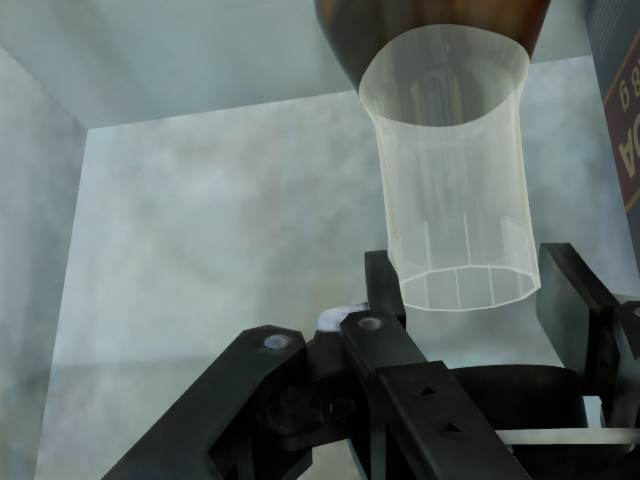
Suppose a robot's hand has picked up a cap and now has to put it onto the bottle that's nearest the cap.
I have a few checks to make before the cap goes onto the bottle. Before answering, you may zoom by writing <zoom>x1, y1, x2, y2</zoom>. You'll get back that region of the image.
<zoom>310, 160, 630, 480</zoom>
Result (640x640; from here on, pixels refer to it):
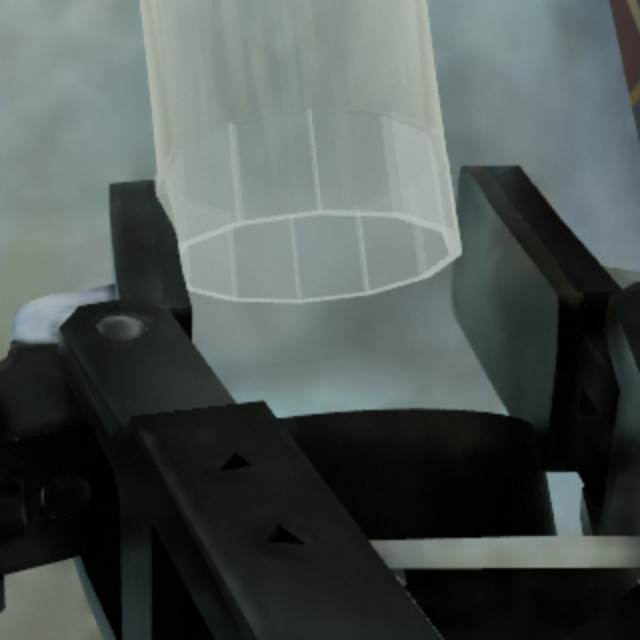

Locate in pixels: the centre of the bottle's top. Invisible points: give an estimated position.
(308, 261)

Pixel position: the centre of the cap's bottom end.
(349, 444)

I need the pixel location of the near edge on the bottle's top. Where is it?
(302, 213)

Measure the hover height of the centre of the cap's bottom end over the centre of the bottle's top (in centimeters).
2.14 cm

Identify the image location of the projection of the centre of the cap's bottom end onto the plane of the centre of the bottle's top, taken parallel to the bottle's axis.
(330, 266)

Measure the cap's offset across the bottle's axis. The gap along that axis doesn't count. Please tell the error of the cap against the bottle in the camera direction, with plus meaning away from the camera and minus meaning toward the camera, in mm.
+2.7 mm

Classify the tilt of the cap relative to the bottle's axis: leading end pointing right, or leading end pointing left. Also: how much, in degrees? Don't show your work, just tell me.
Left, 1°
